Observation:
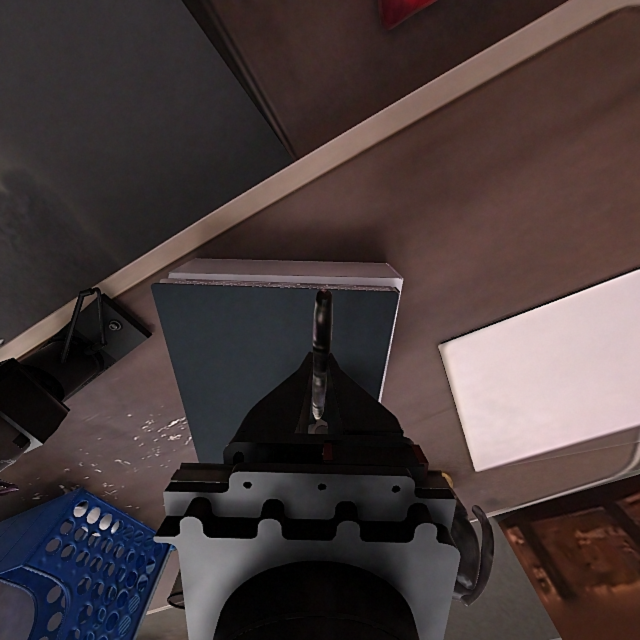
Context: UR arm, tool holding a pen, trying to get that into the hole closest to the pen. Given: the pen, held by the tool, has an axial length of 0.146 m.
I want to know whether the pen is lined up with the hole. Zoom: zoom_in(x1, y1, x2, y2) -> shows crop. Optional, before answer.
zoom_in(270, 380, 370, 480)
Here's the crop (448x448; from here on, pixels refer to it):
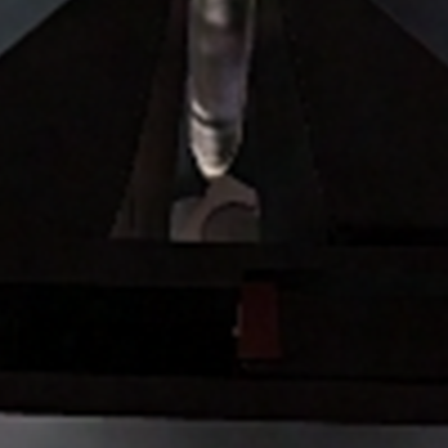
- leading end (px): (213,171)
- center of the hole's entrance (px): (236,237)
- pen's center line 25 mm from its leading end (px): (216,116)
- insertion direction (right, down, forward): [-0.03, 0.75, 0.66]
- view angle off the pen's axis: 22°
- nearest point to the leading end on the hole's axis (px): (242,165)
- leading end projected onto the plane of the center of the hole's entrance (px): (209,243)

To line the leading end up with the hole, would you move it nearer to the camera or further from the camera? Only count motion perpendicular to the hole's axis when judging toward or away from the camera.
further

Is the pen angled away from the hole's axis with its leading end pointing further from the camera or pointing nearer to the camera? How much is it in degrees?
5° further

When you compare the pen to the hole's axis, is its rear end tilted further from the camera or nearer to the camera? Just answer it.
nearer
